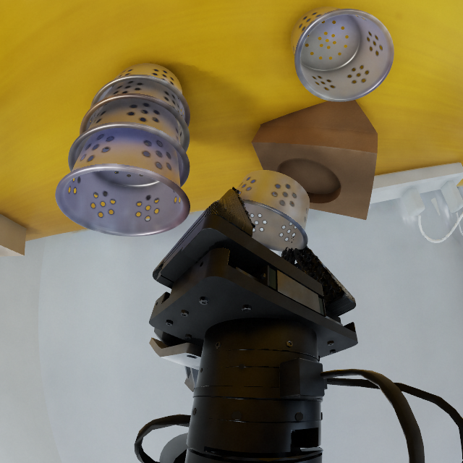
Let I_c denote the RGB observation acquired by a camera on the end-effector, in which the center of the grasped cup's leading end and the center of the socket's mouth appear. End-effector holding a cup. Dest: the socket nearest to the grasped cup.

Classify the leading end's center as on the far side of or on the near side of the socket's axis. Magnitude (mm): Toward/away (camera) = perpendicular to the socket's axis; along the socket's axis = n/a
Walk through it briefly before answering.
Leading end at (275, 193), socket at (307, 183)
Gap along the axis ≈ 34.5 mm
Pushed straight in, it lands at (287, 164)
Its miss has a component of 10.5 px to the near side
Scale that way ≈ 0.65 px/mm
Offset = 10.5 / 0.65 = 16.2 mm
Final answer: 16.2 mm to the near side
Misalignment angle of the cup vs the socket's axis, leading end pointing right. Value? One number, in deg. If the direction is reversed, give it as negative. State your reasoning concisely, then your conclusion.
Leading end at (275, 193)
30 mm back along its center line: (263, 223)
If it were straight, that would be at (263, 223)
The difference has a component of 0.5 px right
At about 1.27 px/mm, that's 0.5 / 1.27 = 0.4 mm
Its tail end leans asin(0.4 / 30) = 1° that way, so its leading end points left
Final answer: -1
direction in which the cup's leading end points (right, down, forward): [0.40, -0.85, 0.34]
